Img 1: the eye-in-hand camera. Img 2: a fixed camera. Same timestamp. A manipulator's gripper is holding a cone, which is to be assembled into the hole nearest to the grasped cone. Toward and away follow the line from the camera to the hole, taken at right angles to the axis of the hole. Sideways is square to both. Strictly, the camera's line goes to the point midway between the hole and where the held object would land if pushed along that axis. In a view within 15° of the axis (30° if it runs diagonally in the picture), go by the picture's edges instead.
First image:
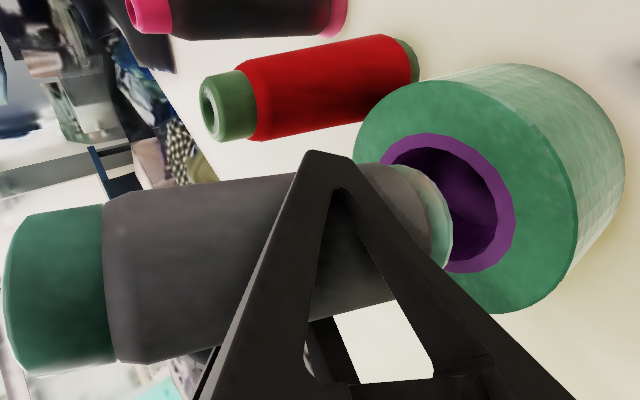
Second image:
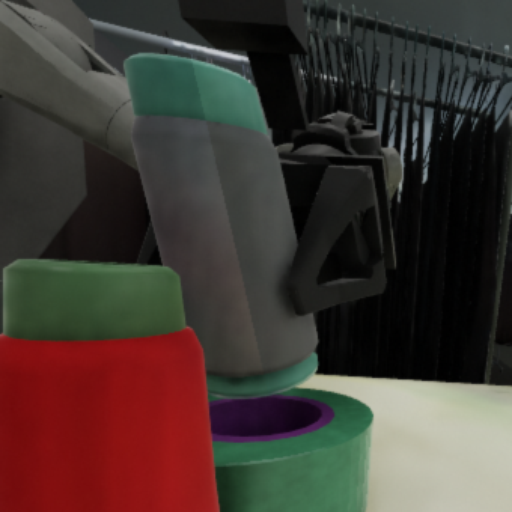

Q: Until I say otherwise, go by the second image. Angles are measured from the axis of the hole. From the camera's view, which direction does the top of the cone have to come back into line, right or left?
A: Right
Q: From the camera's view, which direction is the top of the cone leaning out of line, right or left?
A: Left
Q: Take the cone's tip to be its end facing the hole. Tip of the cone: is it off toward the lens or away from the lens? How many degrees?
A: Away from the lens, 12°
